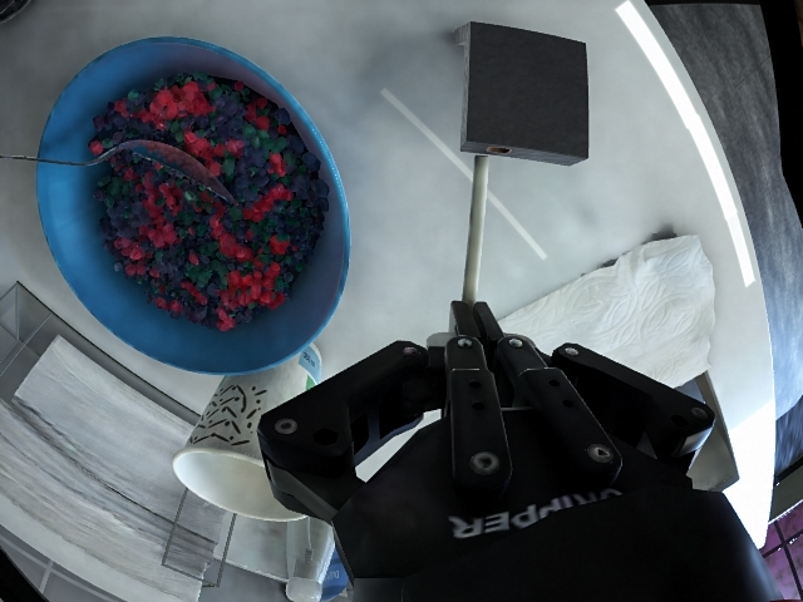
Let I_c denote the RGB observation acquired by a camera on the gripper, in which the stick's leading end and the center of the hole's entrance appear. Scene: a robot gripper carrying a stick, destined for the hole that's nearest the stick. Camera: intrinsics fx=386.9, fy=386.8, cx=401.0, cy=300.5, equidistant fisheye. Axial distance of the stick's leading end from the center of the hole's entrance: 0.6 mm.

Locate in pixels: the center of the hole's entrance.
[499, 150]
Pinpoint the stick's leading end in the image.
[481, 155]
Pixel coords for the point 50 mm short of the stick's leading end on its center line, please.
[471, 276]
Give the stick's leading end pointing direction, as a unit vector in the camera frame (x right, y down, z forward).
[0.03, -0.92, -0.40]
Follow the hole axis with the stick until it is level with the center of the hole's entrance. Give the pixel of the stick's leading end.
[481, 154]
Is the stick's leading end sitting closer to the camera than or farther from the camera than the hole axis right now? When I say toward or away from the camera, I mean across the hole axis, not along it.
farther
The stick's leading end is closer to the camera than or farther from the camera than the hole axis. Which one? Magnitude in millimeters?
farther, 8.7 mm
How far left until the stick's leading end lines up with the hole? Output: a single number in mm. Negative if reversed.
-6.4
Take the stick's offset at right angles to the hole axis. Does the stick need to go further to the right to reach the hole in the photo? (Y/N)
Y
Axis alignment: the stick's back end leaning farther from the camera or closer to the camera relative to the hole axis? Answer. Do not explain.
farther
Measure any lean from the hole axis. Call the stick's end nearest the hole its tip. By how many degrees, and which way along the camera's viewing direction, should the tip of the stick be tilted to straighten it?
14° away from the camera
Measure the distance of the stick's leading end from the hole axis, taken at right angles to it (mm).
10.8 mm
